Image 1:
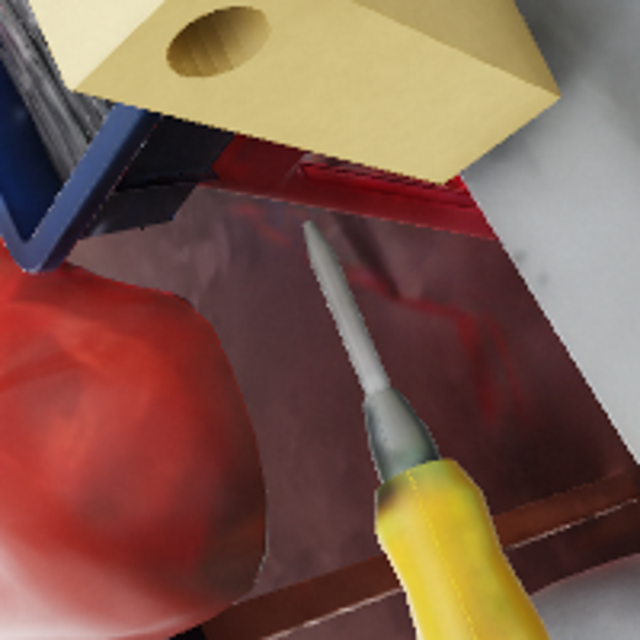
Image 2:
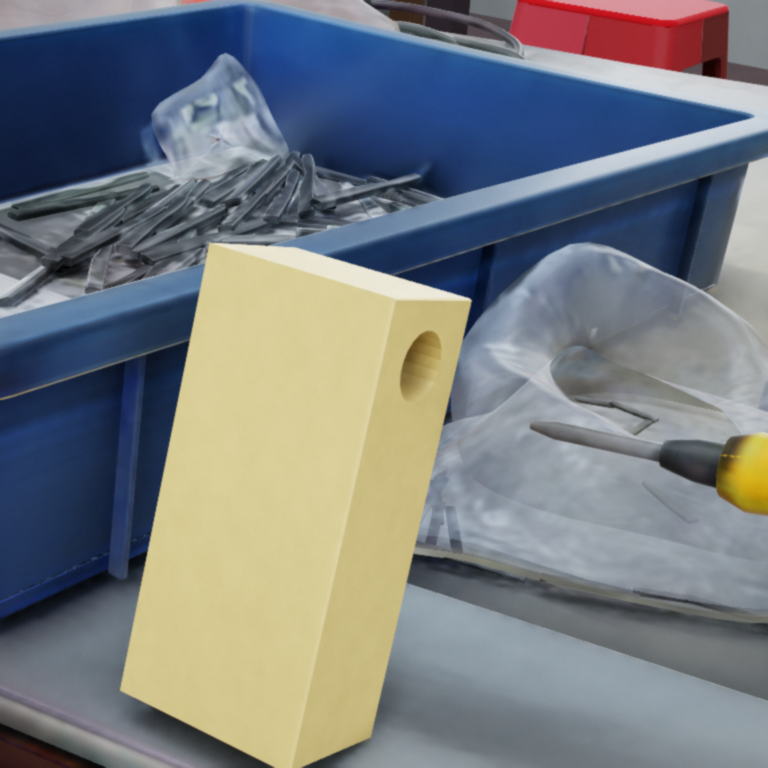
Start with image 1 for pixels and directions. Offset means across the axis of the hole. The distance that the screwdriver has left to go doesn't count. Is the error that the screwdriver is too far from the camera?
Yes
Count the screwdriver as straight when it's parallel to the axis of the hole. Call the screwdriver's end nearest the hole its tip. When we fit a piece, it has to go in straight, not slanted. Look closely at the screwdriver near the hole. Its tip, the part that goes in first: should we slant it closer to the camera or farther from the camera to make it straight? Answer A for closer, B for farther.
A
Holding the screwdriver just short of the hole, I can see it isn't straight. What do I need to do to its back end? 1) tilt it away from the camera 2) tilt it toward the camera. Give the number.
1
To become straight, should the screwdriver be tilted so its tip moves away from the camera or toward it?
It should be tilted so its tip moves toward the camera.
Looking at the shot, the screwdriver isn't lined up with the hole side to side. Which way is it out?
Right
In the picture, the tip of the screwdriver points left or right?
right
